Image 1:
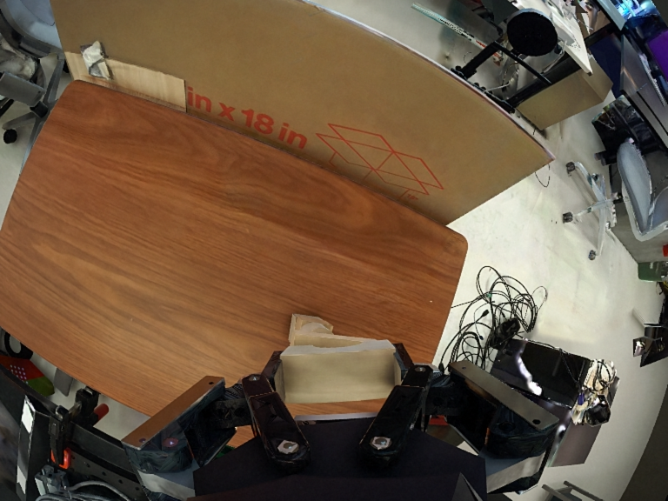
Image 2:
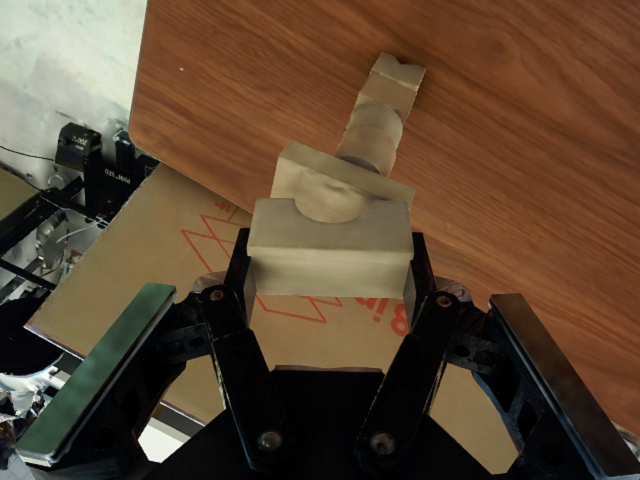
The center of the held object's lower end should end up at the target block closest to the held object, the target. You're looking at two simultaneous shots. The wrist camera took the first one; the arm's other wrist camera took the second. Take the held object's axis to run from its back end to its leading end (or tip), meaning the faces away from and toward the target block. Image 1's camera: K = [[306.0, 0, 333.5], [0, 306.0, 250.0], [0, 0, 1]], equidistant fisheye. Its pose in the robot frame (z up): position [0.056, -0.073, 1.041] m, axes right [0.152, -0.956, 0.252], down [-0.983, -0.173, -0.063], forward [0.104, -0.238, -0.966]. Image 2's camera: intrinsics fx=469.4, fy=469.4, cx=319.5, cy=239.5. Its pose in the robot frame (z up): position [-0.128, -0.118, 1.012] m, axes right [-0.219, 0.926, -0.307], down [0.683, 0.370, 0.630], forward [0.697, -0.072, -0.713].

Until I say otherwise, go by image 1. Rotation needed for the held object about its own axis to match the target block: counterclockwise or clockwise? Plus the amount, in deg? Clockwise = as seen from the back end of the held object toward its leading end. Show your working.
Across its leading end, its midline runs from (290, 367) to (389, 361)
Matched to the target block, that would run from (290, 356) to (388, 372)
So it's rolled about 13° counterclockwise
Answer: Clockwise, 13°
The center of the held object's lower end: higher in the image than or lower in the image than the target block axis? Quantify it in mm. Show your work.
Leading end at (339, 365), target block at (337, 360)
Gap along the axis ≈ 11.6 mm
Pushed straight on, it lands at (334, 360)
Its miss has a component of 0.1 px down in the image
Scale that way ≈ 1.44 px/mm
Offset = 0.1 / 1.44 = 0.1 mm
Answer: Lower, 0.1 mm
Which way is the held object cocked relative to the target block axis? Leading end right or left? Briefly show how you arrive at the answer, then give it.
Leading end at (339, 365)
20 mm back along its center line: (339, 373)
If it were straight, that would be at (349, 375)
The difference has a component of 9.6 px left
At about 1.75 px/mm, that's 9.6 / 1.75 = 5.5 mm
Its back end leans asin(5.5 / 20) = 16° that way, so its leading end points right
Answer: Right
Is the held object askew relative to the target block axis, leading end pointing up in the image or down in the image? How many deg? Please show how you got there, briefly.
Leading end at (339, 365)
20 mm back along its center line: (339, 373)
If it were straight, that would be at (349, 375)
The difference has a component of 2.3 px up in the image
At about 1.66 px/mm, that's 2.3 / 1.66 = 1.4 mm
Its back end leans asin(1.4 / 20) = 4° that way, so its leading end points down in the image
Answer: Down, 4°
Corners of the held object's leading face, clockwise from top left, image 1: (288, 345), (387, 339), (390, 382), (292, 388)
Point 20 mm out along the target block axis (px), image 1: (346, 369)
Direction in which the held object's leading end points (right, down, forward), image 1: [0.02, 0.14, 0.99]
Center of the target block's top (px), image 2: (335, 206)
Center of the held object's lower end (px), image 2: (331, 223)
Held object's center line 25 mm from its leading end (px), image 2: (329, 268)
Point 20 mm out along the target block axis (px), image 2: (321, 234)
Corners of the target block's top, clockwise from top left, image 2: (277, 155), (411, 208), (388, 254), (267, 205)
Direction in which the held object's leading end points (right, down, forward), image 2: [0.04, -0.73, 0.69]
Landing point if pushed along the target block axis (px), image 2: (338, 207)
